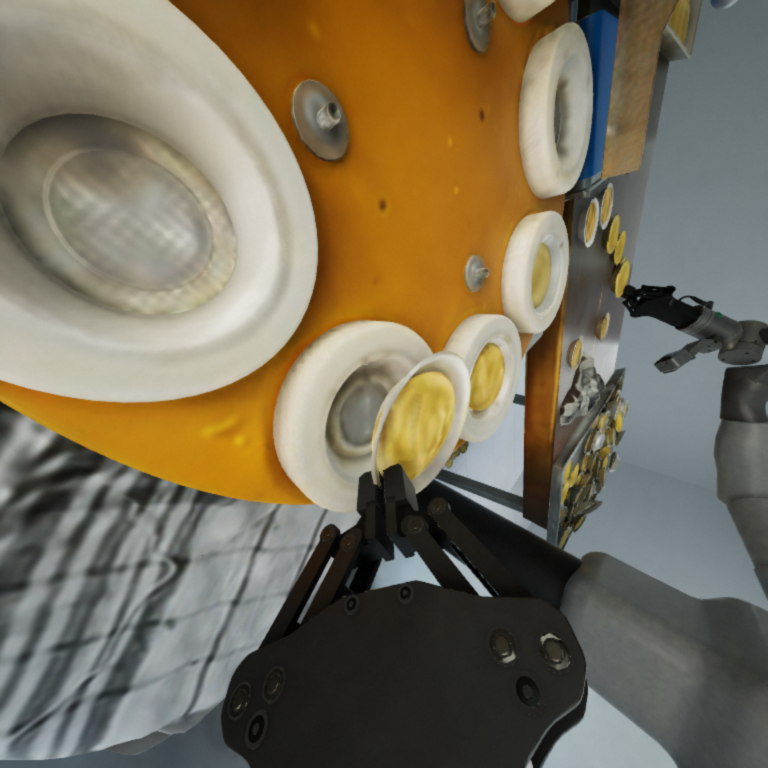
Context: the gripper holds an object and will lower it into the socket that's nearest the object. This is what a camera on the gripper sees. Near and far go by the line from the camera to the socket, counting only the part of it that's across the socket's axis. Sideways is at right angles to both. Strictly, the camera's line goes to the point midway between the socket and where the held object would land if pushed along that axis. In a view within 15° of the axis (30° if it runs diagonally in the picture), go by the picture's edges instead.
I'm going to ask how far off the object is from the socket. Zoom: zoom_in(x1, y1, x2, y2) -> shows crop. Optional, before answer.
zoom_in(270, 280, 540, 550)
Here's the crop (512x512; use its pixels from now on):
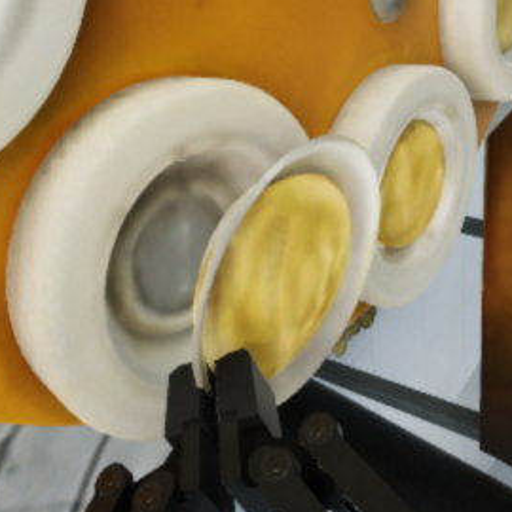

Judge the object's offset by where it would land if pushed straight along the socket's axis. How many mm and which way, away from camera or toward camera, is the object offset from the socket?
1.9 mm away from the camera.

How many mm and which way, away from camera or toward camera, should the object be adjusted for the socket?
1.9 mm toward the camera.

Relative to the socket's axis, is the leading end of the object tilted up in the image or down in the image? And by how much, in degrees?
4° up

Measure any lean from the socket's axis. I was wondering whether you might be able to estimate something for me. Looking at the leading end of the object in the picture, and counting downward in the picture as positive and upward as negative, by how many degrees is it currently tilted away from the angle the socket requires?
-4°

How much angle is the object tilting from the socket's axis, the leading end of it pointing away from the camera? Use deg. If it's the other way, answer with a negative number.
-6

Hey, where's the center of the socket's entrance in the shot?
(213, 267)

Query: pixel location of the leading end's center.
(258, 260)

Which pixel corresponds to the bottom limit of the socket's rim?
(164, 386)

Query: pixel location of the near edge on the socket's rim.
(119, 230)

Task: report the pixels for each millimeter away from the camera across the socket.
2.4

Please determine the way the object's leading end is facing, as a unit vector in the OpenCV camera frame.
[-0.71, -0.30, 0.64]

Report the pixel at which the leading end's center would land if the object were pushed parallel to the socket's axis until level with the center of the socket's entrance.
(226, 247)

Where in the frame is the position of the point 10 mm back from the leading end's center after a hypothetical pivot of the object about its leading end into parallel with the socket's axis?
(287, 272)
